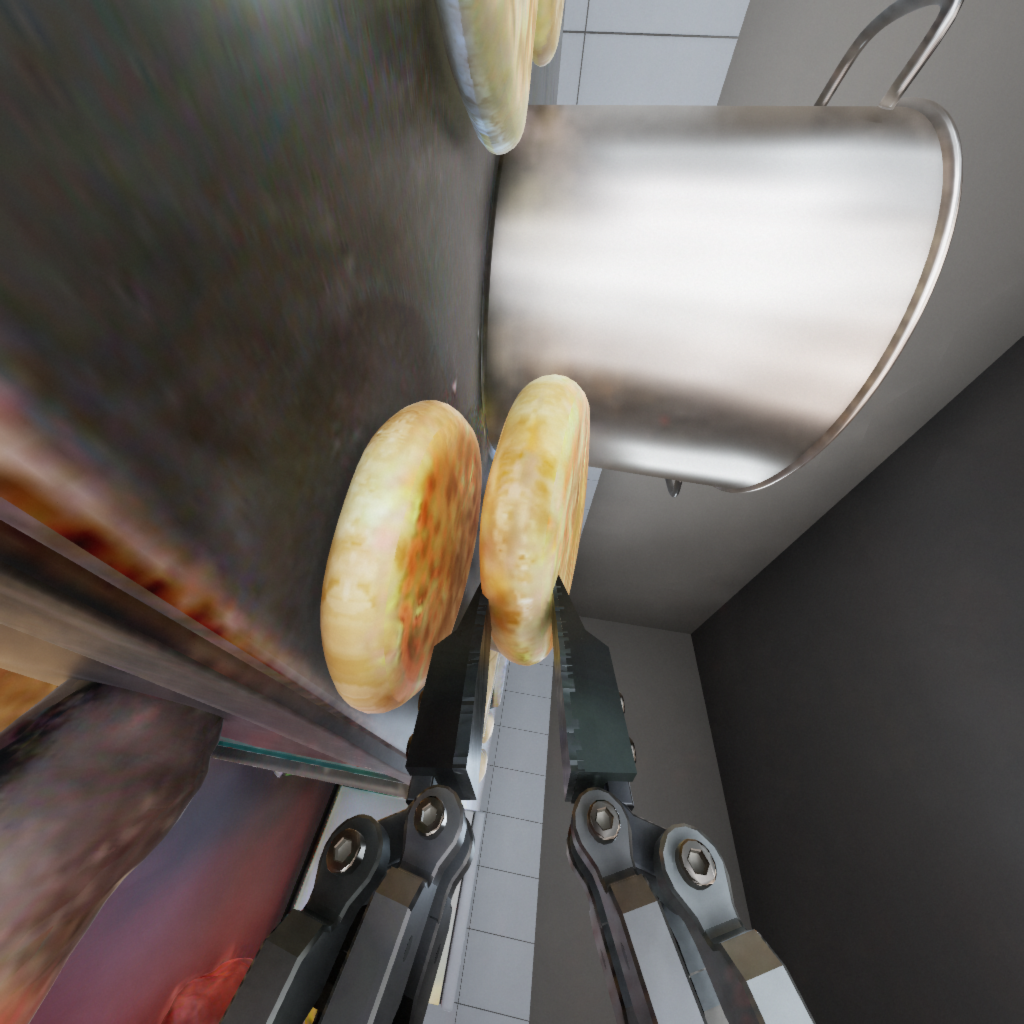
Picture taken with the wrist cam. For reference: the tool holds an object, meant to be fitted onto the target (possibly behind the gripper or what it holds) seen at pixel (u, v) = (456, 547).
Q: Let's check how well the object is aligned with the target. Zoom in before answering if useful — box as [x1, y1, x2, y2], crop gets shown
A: [160, 310, 720, 870]
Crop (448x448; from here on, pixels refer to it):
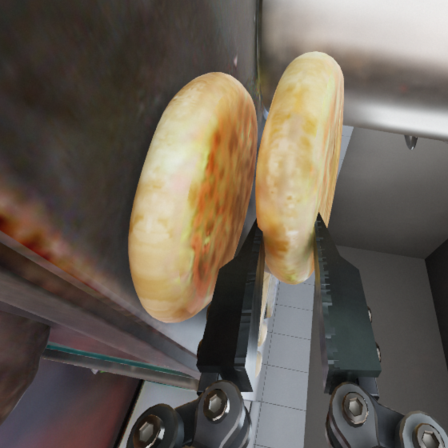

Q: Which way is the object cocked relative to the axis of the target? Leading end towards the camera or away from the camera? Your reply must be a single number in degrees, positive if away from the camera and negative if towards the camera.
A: 11.6

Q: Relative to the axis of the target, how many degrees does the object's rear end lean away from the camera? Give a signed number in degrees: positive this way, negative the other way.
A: -11.6

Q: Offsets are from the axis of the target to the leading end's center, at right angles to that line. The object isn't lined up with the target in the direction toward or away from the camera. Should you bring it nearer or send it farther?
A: Nearer

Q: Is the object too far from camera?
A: Yes

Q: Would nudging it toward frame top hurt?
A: Yes

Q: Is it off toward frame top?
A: Yes

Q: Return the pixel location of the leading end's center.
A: (289, 162)

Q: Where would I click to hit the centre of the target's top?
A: (237, 189)

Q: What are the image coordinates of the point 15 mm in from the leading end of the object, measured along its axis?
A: (315, 166)

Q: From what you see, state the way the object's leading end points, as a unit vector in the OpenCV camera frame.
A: [-0.96, -0.12, 0.27]

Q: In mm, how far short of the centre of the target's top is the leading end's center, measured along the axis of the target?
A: 24.5 mm

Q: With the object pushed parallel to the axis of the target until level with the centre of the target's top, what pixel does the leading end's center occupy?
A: (246, 156)

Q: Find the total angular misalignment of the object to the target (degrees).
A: 11.6
